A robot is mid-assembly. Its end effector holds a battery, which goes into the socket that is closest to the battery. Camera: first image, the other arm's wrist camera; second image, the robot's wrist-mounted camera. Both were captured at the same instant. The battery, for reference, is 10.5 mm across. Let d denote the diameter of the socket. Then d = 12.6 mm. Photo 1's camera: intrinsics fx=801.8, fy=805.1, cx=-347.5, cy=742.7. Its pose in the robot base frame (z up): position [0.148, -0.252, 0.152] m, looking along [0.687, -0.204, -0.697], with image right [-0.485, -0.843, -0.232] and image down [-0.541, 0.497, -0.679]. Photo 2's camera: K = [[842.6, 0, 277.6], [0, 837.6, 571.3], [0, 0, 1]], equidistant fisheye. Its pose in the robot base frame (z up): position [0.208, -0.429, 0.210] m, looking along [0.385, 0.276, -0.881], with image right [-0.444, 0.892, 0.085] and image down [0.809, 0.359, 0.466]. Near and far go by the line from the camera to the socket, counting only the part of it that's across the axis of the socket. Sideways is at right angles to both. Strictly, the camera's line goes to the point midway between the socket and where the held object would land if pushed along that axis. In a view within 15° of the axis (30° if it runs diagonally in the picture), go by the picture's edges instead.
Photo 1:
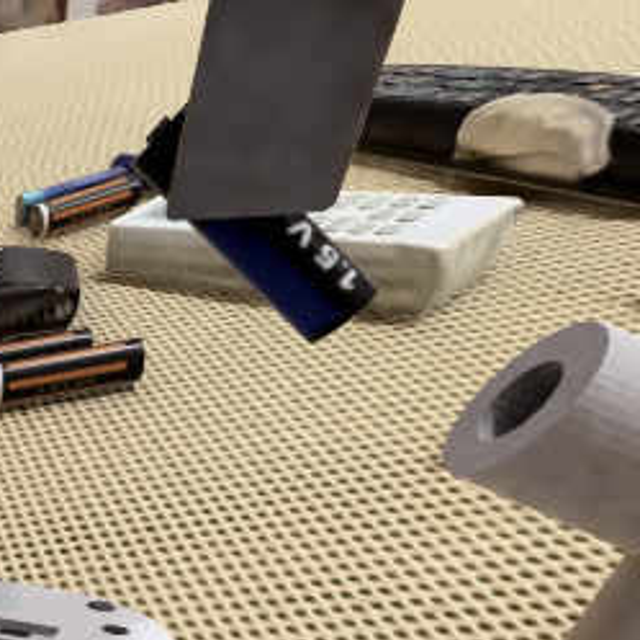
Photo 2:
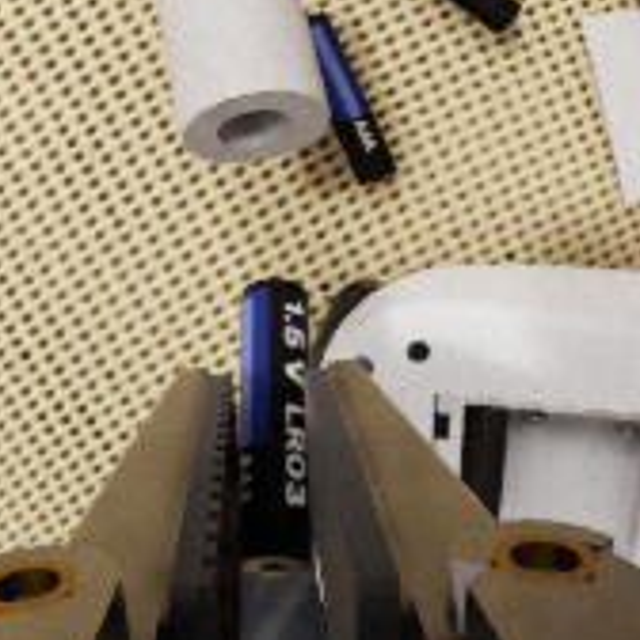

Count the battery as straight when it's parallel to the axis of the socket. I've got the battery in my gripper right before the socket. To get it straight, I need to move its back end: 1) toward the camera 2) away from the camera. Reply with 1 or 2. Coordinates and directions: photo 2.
2

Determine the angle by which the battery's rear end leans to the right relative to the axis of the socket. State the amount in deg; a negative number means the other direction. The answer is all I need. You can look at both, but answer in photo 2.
-9

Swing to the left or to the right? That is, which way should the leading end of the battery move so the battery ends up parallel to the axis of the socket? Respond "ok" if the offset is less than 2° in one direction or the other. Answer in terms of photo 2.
left

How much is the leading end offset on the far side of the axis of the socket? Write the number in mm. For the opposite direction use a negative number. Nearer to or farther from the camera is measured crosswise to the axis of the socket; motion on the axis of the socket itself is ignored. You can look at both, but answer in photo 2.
-1

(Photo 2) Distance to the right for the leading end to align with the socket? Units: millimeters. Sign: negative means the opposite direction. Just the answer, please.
2

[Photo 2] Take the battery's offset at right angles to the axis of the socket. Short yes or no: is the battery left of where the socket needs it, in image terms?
Yes
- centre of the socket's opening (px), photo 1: [518, 401]
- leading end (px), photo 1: [344, 318]
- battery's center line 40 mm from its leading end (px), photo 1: [173, 146]
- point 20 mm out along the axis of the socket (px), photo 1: [399, 350]
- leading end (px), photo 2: [274, 293]
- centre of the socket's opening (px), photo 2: [256, 129]
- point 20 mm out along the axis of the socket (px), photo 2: [278, 236]
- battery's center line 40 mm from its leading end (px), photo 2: [274, 543]
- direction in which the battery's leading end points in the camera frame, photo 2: [0.00, -0.97, 0.23]
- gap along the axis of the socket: 30 mm
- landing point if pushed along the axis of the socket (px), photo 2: [242, 130]
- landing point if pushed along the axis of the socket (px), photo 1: [518, 391]

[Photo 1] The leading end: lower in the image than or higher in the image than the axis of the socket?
higher
